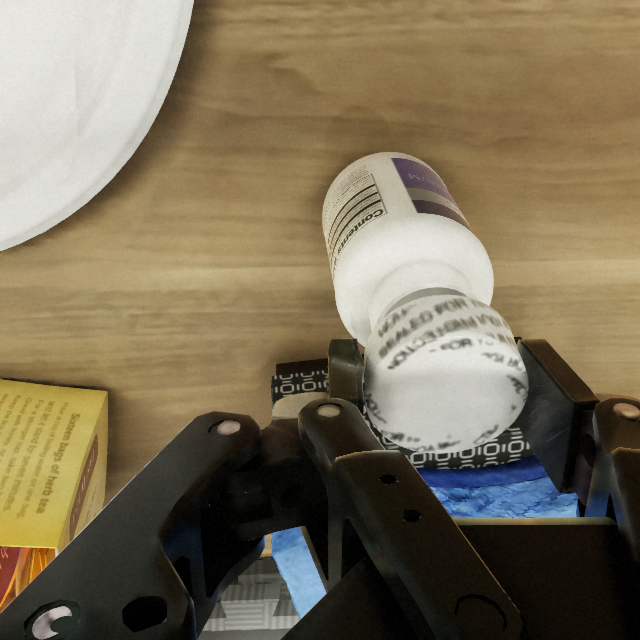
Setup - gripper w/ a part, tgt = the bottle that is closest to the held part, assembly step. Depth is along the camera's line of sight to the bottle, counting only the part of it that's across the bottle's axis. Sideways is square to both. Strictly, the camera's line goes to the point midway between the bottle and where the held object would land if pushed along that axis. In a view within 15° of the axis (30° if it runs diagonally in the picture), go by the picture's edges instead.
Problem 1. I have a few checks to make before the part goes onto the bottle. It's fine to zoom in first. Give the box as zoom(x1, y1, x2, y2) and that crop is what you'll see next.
zoom(340, 200, 560, 420)
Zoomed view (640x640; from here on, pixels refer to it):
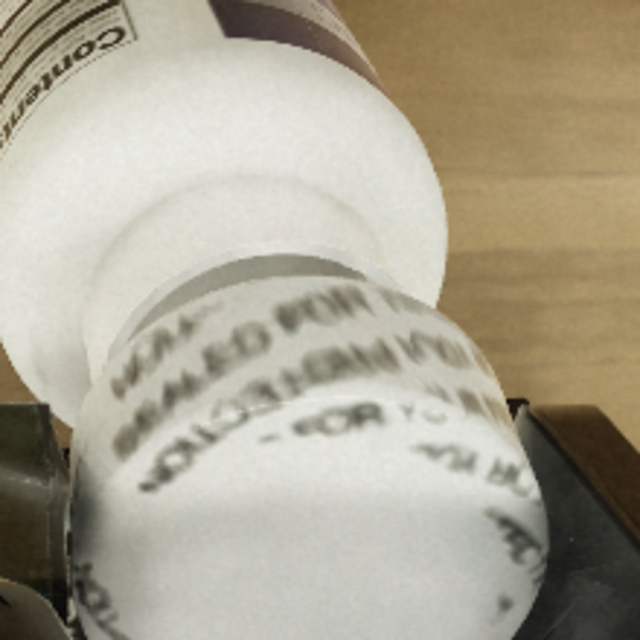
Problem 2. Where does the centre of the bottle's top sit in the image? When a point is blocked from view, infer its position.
(264, 389)
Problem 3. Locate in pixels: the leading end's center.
(285, 442)
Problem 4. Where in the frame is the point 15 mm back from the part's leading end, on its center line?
(312, 564)
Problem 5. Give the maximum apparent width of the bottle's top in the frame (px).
343 px
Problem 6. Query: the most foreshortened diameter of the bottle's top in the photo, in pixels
275 px
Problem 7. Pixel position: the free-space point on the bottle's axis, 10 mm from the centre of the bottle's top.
(288, 453)
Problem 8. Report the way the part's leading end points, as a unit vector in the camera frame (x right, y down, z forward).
[-0.01, -0.62, 0.79]
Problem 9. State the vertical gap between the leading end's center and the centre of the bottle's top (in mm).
8.0 mm
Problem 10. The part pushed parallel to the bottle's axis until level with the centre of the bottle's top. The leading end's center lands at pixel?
(266, 392)
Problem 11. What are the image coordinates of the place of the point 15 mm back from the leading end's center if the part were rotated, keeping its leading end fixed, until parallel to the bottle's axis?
(325, 550)
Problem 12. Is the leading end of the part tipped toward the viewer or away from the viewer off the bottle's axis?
Toward
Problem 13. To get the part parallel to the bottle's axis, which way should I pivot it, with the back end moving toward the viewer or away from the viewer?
Toward
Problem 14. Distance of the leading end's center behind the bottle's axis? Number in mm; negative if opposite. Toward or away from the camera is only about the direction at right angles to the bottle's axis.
0.3
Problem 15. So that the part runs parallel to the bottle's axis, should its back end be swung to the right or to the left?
Right
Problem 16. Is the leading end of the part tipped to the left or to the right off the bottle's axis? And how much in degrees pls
Right, 5°
